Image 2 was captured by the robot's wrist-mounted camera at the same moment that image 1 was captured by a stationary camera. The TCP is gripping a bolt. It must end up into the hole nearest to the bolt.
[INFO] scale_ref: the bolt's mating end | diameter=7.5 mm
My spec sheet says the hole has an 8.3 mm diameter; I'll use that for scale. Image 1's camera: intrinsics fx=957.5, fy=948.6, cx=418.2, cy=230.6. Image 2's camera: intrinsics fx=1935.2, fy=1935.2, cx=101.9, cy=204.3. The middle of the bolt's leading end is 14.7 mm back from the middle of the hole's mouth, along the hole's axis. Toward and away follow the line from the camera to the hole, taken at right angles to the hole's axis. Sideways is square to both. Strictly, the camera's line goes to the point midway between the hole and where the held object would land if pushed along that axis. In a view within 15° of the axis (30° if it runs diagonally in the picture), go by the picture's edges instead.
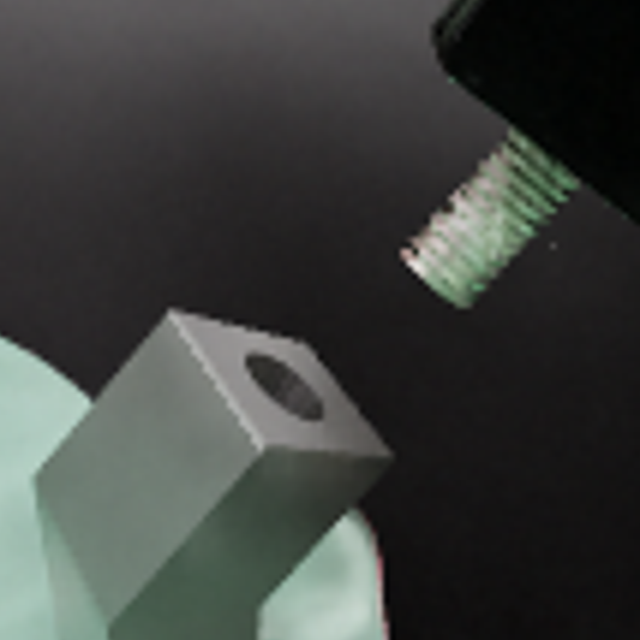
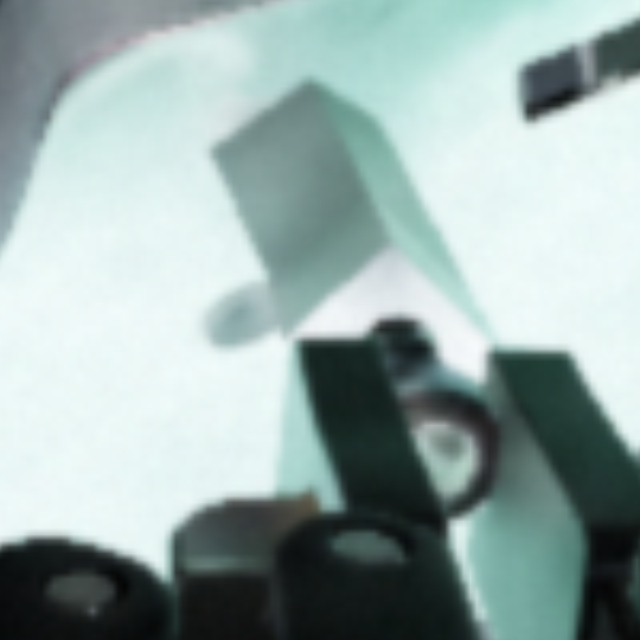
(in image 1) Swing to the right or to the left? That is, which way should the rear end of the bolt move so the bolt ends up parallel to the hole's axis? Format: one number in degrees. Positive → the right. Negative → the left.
-0.7
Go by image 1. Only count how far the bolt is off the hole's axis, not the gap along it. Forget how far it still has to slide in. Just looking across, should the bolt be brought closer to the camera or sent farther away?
closer
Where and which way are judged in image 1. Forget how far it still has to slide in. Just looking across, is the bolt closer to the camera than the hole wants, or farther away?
farther away
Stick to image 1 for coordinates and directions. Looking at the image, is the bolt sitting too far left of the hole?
No
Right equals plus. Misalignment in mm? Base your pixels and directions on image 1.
3.6 mm
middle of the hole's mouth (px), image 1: (285, 386)
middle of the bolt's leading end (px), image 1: (436, 279)
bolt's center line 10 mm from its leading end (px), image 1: (515, 190)
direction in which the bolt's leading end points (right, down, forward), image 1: [-0.65, 0.74, 0.15]
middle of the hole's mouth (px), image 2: (399, 354)
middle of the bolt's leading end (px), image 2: (400, 364)
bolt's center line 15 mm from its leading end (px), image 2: (423, 421)
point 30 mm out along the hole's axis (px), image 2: (446, 471)
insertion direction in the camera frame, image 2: [0.01, -0.27, 0.96]
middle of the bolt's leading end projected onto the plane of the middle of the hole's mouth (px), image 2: (380, 314)
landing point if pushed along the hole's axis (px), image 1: (326, 404)
